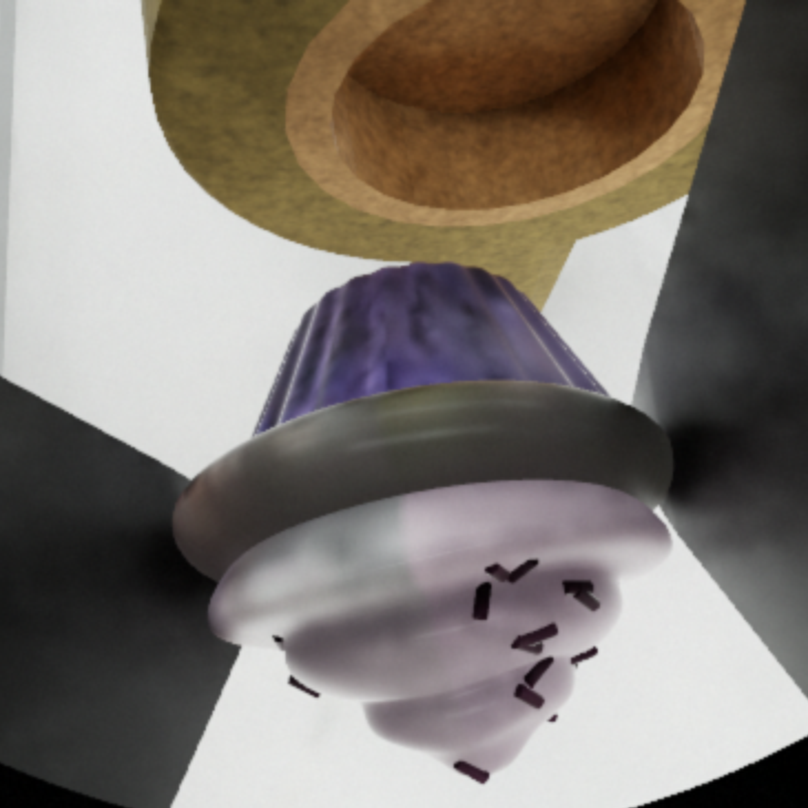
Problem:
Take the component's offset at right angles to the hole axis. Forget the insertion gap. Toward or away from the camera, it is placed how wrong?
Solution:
Too far away from the camera

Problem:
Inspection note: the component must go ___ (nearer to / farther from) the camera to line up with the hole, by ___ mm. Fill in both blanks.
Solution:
Nearer to, 11.0 mm

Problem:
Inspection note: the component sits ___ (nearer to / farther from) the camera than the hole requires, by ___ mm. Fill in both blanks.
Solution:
Farther from, 11.0 mm

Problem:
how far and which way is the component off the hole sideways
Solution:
16.9 mm left

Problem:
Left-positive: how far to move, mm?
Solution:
-16.9 mm

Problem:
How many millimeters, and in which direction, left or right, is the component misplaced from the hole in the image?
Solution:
16.9 mm, left

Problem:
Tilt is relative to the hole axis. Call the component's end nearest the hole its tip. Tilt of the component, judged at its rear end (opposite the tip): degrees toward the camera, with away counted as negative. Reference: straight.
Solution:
11°

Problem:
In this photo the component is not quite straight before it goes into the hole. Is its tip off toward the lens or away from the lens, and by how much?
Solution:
Away from the lens, 11°

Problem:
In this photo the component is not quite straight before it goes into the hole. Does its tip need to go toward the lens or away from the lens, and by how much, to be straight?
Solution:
Toward the lens, 11°
